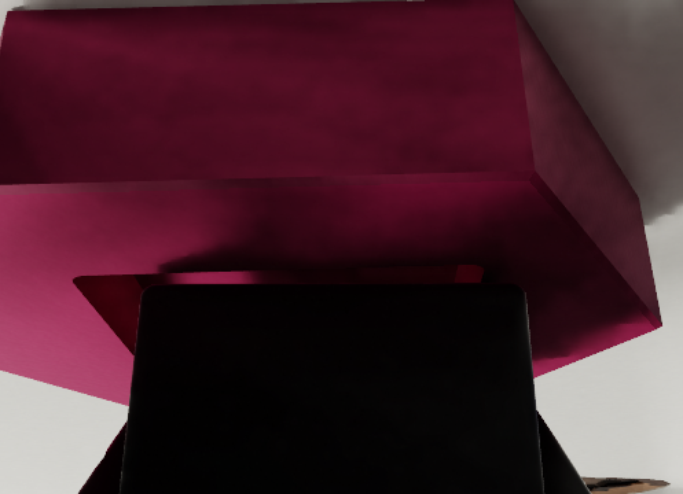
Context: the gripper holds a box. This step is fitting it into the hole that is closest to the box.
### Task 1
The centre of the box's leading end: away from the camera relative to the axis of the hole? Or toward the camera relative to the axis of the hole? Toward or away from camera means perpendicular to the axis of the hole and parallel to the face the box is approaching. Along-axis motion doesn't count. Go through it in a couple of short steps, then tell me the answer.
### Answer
Leading end at [337, 341], hole at [294, 340]
Gap along the axis ≈ 2.0 mm
Pushed straight in, it lands at [337, 328]
Its miss has a component of 11.1 px toward the camera
Scale that way ≈ 2.15 px/mm
Offset = 11.1 / 2.15 = 5.2 mm
So: Toward

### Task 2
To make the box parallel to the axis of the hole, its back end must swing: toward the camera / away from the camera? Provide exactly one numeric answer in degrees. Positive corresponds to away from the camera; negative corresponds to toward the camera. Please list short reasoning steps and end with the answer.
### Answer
If it were straight, the box would be seen about 71° from end-on
It's seen about 72° from end-on
Its back end leans 72 - 71 = 1° away from the camera, so its leading end points toward the camera
So: -1

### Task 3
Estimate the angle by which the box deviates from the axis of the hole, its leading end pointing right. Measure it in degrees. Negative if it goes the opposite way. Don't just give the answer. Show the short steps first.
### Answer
Leading end at [337, 341]
20 mm back along its center line: [336, 477]
If it were straight, that would be at [339, 476]
The difference has a component of 2.7 px left
At about 7.12 px/mm, that's 2.7 / 7.12 = 0.4 mm
Its back end leans asin(0.4 / 20) = 1° that way, so its leading end points right
So: 1
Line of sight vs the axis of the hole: 71°
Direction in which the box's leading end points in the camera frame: [-0.01, -0.91, 0.41]
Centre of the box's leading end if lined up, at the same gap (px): [294, 352]
